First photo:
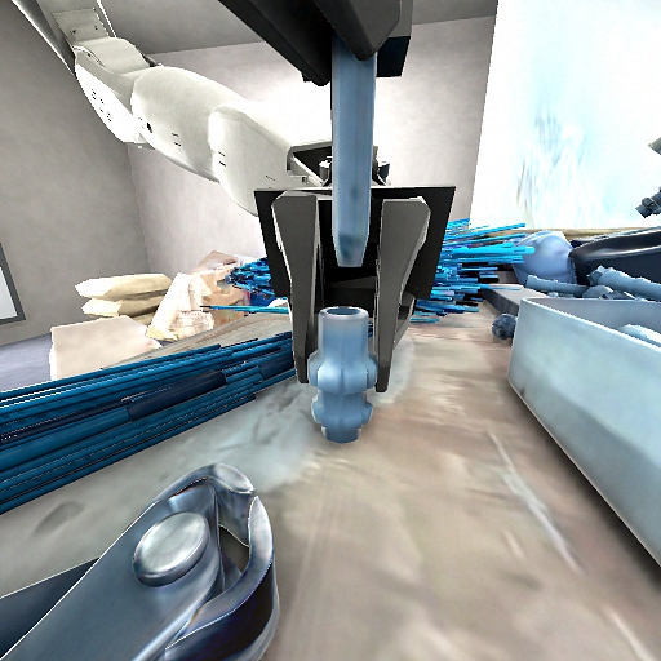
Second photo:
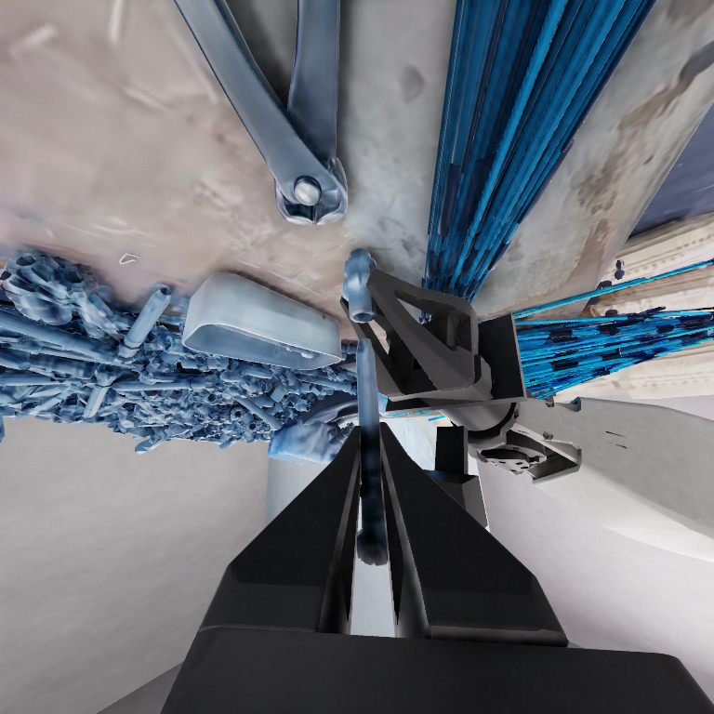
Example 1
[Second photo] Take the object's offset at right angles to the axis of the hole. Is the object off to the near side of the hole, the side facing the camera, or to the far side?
far
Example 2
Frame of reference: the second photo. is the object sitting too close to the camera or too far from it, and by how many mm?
too far from the camera, 2.4 mm
